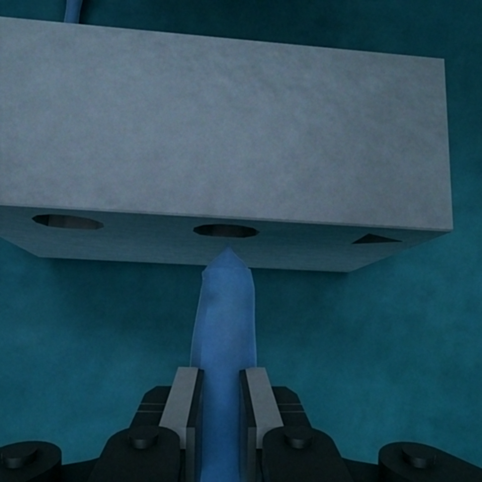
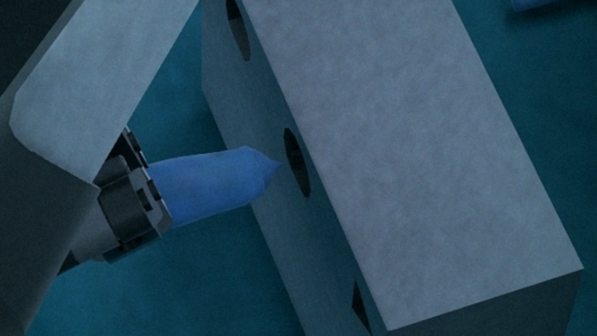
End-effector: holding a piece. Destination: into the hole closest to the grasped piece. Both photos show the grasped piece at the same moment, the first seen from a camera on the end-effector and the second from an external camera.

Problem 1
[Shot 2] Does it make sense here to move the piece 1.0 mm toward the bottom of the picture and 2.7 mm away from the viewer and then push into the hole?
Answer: No. Swing the piece's tail end 2.3 degrees away from the viewer, pivoting on its leading end. Then make that move, and guide it straight in.

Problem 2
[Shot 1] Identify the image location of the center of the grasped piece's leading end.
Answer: [228, 241]

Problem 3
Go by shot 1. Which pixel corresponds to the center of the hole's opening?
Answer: [226, 231]

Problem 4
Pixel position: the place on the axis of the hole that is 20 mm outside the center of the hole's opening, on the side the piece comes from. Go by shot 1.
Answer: [223, 302]

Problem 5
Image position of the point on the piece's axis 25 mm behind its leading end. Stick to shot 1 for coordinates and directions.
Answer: [224, 333]

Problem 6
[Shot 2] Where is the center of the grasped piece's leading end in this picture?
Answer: [285, 163]

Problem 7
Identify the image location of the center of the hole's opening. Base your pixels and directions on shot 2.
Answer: [297, 163]

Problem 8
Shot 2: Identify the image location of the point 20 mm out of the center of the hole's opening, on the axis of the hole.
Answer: [222, 186]

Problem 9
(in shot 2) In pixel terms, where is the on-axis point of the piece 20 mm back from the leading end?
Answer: [209, 183]

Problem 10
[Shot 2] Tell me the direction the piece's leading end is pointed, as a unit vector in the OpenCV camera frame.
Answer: [0.93, -0.25, 0.25]

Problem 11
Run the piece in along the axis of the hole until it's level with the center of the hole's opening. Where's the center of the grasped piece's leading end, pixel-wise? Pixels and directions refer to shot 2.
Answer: [298, 159]

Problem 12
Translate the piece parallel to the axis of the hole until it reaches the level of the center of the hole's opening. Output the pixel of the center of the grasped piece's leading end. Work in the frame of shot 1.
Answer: [228, 229]

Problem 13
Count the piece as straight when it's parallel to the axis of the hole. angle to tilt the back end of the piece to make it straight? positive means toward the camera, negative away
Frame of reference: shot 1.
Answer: -2.9°

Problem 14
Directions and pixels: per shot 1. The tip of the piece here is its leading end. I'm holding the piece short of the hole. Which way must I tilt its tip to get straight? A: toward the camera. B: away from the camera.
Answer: A
